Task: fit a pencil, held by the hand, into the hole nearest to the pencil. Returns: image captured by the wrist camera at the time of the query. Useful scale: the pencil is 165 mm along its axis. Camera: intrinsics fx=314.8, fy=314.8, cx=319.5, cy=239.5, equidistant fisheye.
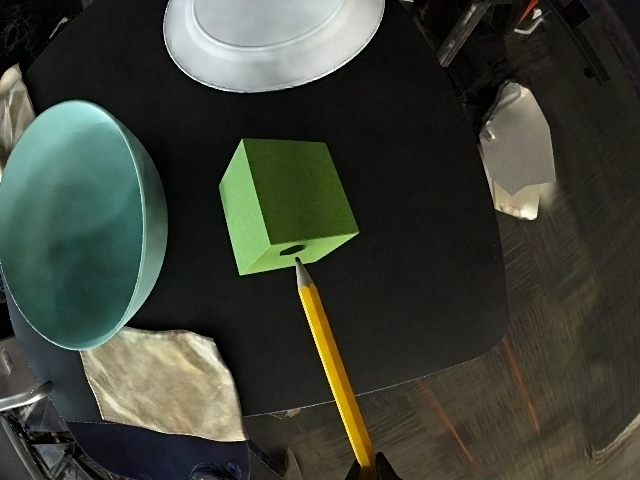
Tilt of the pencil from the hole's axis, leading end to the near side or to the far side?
far side
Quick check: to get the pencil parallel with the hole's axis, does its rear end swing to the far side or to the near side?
far side
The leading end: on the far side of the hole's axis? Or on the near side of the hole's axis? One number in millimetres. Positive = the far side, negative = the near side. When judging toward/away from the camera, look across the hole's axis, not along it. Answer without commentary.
-2.6
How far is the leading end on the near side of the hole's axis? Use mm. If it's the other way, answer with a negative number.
2.6
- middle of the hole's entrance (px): (293, 250)
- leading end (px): (296, 257)
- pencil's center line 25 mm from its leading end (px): (314, 311)
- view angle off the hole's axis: 76 degrees
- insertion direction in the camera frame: [-0.31, -0.92, 0.25]
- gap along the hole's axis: 4.0 mm
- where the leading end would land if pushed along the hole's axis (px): (293, 248)
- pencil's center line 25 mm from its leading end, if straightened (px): (314, 312)
